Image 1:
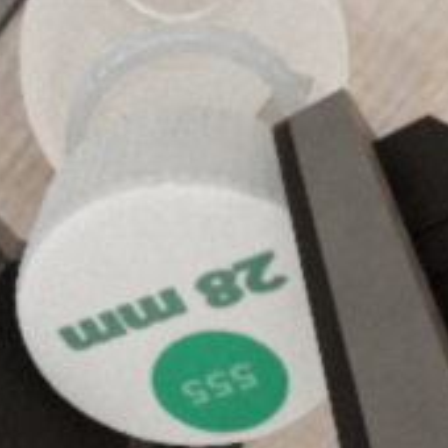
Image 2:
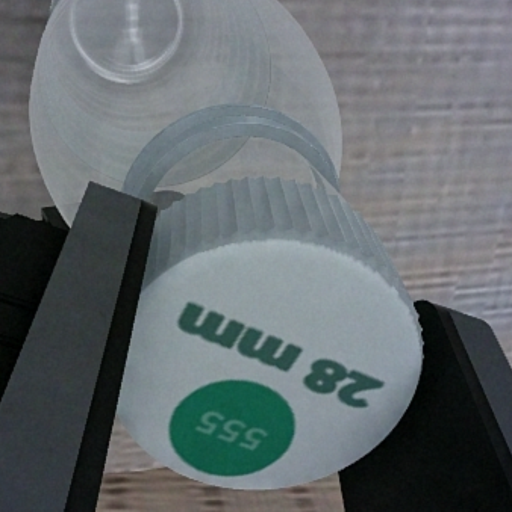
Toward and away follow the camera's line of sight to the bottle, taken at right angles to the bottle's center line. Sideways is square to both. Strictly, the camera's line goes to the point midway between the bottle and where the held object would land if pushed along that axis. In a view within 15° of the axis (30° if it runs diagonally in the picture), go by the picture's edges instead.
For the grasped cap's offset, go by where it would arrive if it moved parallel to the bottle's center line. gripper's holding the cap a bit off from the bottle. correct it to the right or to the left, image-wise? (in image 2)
to the right

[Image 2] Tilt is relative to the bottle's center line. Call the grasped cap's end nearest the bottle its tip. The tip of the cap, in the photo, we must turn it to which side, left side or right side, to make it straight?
left

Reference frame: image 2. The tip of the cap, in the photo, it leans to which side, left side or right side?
right

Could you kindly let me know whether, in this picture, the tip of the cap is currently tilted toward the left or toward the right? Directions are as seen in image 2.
The tip is tilted toward the right.
